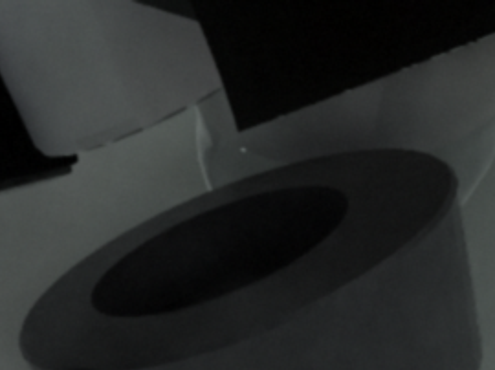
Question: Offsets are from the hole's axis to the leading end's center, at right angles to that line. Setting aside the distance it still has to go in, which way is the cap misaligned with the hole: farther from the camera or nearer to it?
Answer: Nearer
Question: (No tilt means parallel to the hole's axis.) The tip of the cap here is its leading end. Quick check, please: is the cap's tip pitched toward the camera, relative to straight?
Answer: No
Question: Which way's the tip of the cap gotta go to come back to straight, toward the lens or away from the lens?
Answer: Toward
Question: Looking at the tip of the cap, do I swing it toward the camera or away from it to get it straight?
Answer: Toward
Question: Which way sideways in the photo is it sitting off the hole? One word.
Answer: right
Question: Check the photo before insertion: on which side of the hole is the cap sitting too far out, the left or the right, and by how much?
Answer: The right, 0.7 mm
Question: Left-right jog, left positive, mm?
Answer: 0.7 mm
